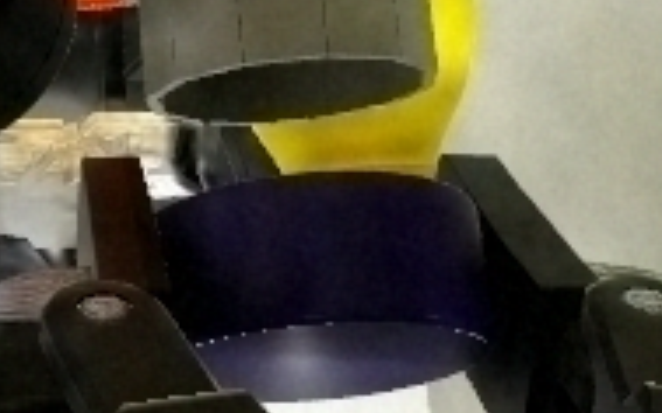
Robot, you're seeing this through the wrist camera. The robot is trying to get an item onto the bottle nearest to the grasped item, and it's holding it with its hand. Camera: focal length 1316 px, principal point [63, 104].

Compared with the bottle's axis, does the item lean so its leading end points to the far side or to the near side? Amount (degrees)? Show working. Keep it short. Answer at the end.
If it were straight, the item would be seen about 83° from end-on
It's seen about 71° from end-on
Its tail end leans 83 - 71 = 12° to the near side, so its leading end points to the far side
So: far side, 12°
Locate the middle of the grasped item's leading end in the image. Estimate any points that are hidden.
[301, 228]
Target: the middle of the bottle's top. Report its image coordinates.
[290, 94]
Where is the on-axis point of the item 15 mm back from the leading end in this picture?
[313, 351]
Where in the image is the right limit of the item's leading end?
[477, 214]
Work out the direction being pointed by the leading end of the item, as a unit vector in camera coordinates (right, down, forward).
[-0.02, -0.91, 0.42]
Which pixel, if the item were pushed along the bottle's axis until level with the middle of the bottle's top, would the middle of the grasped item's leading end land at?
[288, 99]
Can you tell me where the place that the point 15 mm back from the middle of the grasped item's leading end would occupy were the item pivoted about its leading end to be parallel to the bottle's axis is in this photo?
[313, 354]
